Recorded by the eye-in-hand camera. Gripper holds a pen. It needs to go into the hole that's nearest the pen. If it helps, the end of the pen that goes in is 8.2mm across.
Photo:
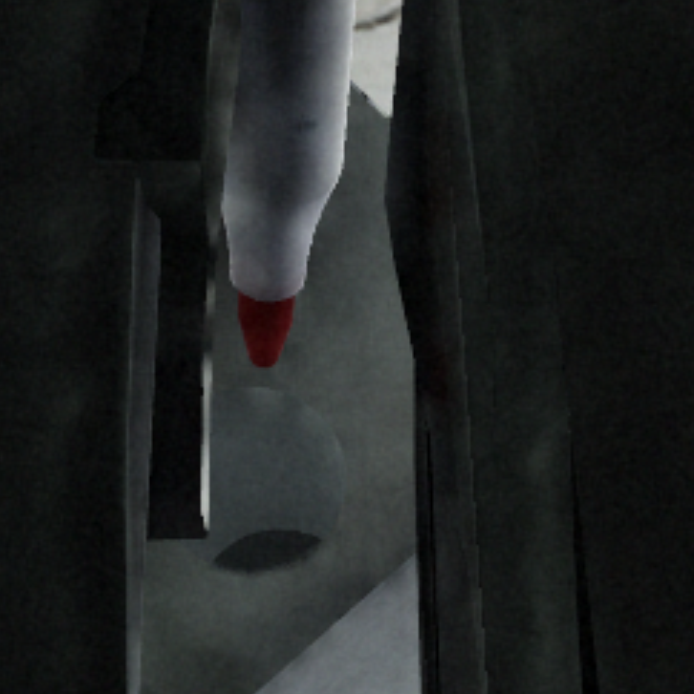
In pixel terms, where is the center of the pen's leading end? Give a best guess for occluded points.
(263, 362)

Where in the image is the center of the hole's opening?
(250, 477)

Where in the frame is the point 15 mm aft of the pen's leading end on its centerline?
(272, 171)

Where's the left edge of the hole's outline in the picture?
(155, 496)

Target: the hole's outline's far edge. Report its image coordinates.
(231, 388)

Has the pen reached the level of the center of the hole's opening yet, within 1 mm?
no

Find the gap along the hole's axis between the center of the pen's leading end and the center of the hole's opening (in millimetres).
15

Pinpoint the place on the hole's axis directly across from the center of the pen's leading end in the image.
(225, 365)

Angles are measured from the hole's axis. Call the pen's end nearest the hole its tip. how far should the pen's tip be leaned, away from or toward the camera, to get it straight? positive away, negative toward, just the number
+17°

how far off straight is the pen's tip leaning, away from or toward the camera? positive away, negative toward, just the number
-17°

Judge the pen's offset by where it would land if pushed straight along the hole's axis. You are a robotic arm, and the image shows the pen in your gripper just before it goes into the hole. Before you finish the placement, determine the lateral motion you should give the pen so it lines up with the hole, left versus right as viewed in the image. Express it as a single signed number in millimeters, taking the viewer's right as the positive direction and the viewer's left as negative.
-2 mm

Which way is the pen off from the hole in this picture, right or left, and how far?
Right, 2 mm

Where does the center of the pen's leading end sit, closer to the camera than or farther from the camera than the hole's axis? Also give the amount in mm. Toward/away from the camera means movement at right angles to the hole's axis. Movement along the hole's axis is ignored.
0 mm

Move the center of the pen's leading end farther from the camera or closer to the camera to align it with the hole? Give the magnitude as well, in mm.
0 mm

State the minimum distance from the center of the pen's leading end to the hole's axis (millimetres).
2
